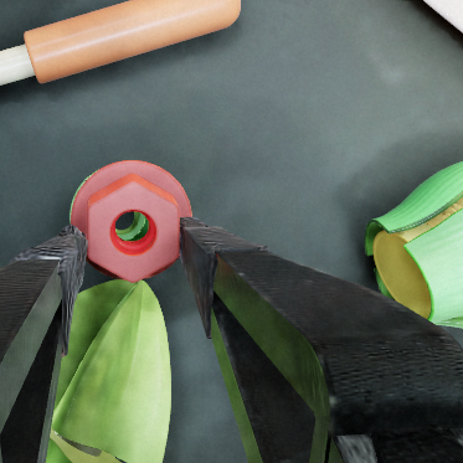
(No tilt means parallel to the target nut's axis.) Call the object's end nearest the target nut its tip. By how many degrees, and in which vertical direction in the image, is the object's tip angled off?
16° up
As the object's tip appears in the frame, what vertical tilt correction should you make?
Tip tilted down
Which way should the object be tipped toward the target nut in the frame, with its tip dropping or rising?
dropping
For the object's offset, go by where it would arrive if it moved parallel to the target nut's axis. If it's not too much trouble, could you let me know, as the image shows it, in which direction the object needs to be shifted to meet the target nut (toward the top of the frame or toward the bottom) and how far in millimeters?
Toward the top of the frame, 1.5 mm
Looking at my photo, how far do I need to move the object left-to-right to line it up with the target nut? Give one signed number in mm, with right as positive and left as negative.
-3.1 mm
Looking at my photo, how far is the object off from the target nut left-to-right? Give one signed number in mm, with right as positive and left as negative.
+3.1 mm
